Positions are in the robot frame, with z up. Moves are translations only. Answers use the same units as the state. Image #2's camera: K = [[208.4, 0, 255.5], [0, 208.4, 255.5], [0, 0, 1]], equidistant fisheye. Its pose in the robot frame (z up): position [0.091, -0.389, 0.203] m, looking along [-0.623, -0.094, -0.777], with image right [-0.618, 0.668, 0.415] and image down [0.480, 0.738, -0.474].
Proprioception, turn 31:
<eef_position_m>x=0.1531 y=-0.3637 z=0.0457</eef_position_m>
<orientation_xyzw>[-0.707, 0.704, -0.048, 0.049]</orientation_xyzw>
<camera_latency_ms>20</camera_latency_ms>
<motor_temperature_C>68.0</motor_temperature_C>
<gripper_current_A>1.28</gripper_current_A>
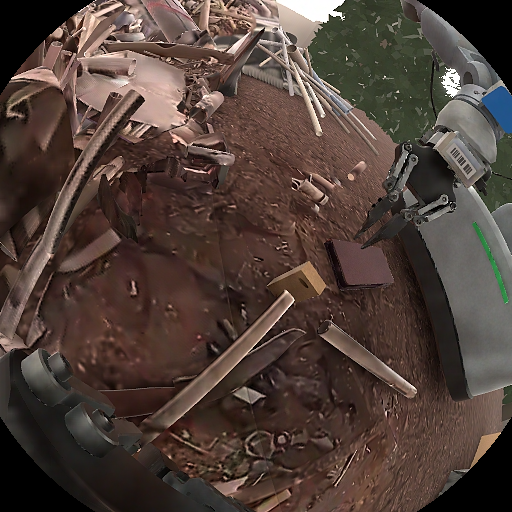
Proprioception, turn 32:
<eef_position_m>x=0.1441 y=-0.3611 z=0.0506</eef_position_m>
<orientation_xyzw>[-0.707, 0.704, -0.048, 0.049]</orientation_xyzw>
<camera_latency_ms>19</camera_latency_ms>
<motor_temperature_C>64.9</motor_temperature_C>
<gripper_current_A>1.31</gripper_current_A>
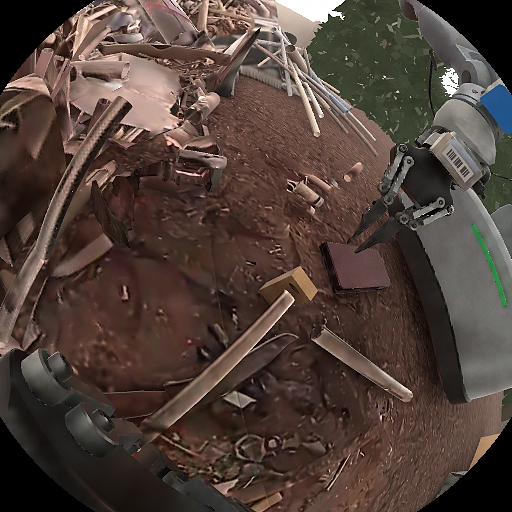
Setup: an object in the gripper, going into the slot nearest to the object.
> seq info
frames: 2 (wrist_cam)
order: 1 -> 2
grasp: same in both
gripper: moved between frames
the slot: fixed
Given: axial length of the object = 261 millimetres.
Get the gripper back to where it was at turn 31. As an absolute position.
x=0.1531 y=-0.3637 z=0.0457
